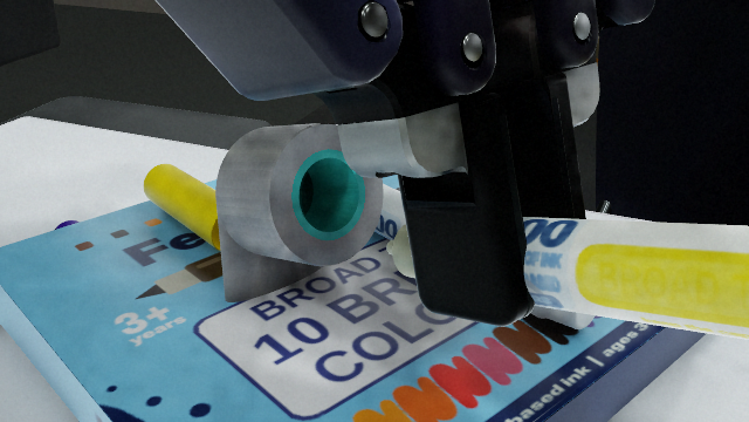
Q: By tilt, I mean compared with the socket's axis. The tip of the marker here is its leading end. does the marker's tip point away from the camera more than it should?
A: yes
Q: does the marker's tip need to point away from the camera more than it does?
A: no
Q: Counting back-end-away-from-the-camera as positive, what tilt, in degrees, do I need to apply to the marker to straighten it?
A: 1.5 degrees
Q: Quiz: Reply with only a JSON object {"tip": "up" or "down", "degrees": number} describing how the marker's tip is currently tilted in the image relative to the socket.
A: {"tip": "down", "degrees": 1.7}
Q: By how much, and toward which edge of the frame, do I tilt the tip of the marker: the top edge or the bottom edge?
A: 1.7° toward the top edge
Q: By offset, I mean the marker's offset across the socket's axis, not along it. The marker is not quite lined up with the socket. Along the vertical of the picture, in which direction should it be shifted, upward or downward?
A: Upward
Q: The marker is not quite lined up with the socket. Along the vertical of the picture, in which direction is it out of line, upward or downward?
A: Downward
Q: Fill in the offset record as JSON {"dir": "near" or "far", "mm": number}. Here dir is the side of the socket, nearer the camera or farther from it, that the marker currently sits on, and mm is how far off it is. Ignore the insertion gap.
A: {"dir": "near", "mm": 1}
